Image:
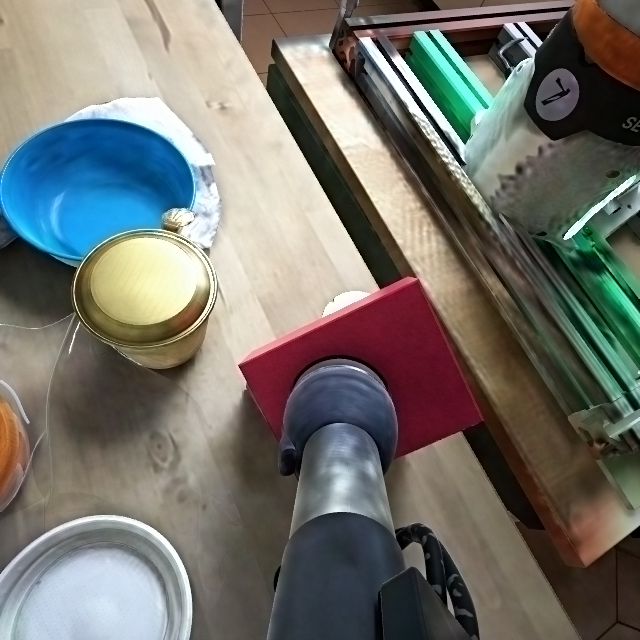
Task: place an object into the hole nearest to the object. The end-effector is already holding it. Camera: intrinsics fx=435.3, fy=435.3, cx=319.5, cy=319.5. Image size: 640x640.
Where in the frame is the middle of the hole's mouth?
[339, 406]
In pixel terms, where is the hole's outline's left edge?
[286, 405]
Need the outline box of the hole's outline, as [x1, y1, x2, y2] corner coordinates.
[286, 354, 393, 456]
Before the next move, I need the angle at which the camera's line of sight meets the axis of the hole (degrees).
18.9
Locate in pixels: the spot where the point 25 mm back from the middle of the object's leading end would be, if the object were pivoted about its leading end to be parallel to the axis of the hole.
[339, 428]
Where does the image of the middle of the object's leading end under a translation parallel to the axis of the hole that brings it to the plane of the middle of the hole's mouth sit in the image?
[340, 399]
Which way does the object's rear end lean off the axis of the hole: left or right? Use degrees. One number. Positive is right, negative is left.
0.8
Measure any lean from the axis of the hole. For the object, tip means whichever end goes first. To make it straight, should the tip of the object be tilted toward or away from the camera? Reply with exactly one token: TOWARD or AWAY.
AWAY
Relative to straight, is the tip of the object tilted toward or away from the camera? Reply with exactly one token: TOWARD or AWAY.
TOWARD
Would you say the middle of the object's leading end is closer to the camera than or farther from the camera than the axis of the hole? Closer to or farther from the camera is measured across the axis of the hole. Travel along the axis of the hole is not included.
Closer
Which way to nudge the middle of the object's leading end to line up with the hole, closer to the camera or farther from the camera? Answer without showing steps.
Farther
